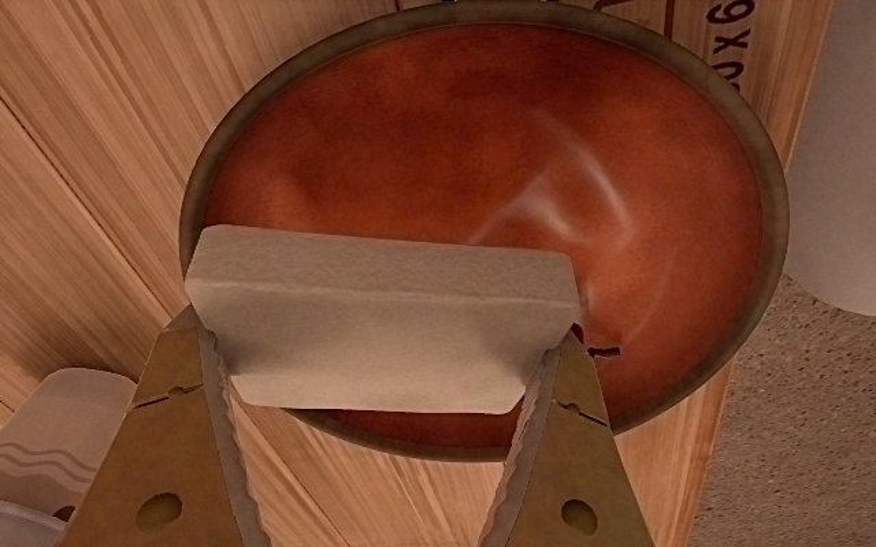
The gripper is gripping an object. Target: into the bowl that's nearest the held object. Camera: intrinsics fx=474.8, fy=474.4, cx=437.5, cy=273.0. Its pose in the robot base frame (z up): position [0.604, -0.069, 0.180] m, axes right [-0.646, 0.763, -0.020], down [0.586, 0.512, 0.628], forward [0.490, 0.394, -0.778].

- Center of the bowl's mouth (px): [474, 316]
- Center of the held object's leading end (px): [389, 312]
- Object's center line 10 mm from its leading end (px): [388, 340]
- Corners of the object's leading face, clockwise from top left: [201, 219], [577, 249], [503, 369], [255, 357]
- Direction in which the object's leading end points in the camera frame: [-0.02, -0.82, 0.58]
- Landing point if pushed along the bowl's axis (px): [394, 281]
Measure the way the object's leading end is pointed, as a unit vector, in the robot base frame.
[-0.18, -0.20, -0.96]
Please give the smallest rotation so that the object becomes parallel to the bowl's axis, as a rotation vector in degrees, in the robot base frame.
[12, -11, 0]
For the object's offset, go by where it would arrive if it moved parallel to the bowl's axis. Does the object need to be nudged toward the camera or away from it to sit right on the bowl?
Away from it
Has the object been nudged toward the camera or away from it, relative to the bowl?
Toward it
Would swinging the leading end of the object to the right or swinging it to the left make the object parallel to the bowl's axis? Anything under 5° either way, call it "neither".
neither
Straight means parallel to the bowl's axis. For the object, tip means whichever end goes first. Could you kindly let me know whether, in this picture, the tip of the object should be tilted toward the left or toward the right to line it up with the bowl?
The tip should be tilted toward the right.
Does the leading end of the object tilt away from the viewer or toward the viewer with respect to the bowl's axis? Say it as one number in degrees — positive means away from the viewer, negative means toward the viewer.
-15.6
